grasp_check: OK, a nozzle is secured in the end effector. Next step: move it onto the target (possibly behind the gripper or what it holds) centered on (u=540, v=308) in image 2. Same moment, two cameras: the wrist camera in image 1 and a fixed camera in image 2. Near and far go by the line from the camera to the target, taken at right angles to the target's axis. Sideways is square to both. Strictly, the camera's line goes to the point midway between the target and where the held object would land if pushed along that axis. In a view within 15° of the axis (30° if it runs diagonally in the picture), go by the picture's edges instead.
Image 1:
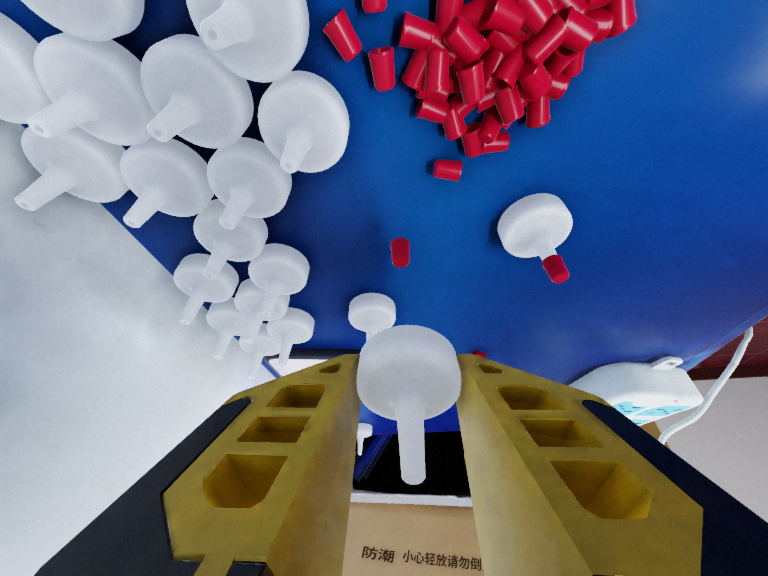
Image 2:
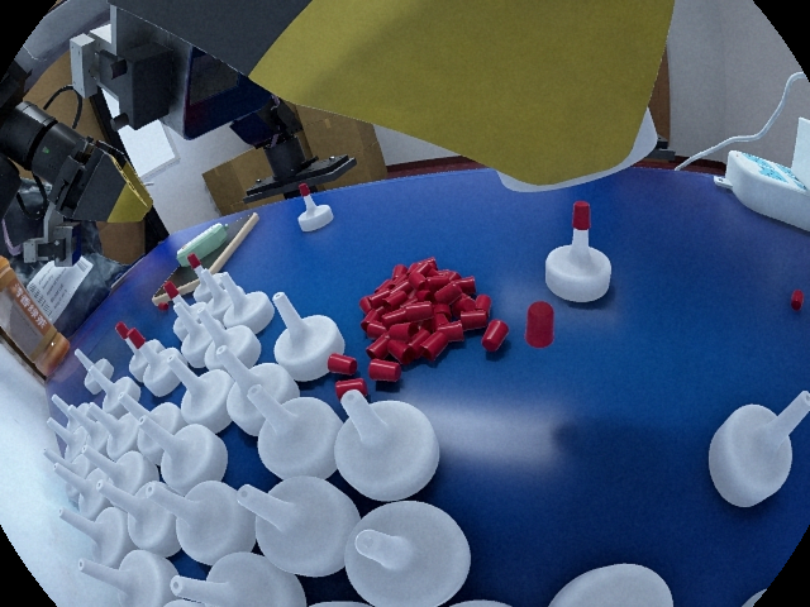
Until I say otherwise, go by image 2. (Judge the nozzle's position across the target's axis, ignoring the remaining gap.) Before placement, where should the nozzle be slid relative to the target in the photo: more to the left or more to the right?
It should be slid more to the left.
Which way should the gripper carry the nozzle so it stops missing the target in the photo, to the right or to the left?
It should carry it to the left.
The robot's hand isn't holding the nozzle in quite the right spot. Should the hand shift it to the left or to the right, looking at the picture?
It should shift it to the left.
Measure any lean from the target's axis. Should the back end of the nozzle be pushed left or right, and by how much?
Right, 18°
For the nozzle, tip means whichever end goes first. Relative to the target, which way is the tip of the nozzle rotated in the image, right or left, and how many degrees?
Right, 18 degrees
